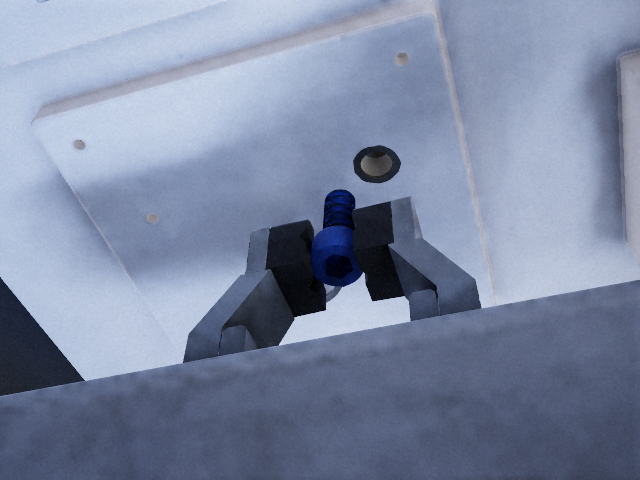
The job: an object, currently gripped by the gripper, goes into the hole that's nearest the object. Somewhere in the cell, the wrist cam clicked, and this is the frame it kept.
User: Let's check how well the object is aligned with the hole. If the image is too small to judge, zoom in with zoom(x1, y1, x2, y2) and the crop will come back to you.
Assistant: zoom(260, 120, 450, 310)
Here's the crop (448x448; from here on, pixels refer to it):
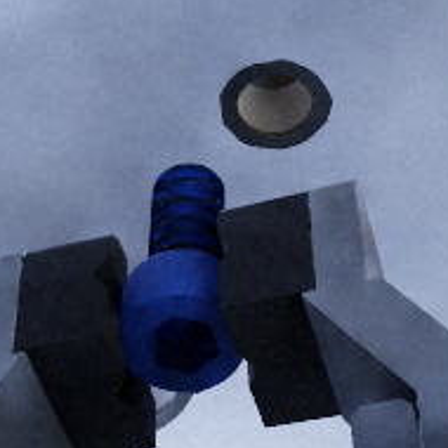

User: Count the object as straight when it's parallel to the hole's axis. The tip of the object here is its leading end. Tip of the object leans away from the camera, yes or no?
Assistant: Yes

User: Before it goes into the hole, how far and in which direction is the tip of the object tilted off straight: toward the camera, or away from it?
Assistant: 3.8° away from the camera

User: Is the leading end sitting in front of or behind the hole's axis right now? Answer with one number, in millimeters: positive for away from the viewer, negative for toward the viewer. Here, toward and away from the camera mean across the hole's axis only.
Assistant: +3.3

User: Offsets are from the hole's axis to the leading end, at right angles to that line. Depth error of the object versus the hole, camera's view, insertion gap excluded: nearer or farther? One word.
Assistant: farther

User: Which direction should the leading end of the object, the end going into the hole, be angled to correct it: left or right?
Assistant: left

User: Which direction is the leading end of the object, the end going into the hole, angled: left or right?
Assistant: right

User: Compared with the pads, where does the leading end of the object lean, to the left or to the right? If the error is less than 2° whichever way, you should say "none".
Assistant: none
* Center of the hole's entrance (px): (274, 106)
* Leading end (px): (188, 191)
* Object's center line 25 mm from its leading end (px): (177, 327)
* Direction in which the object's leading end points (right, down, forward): [0.07, -0.60, 0.80]
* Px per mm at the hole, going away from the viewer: 7.1
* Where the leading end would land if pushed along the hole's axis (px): (189, 132)
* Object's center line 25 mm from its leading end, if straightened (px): (187, 339)
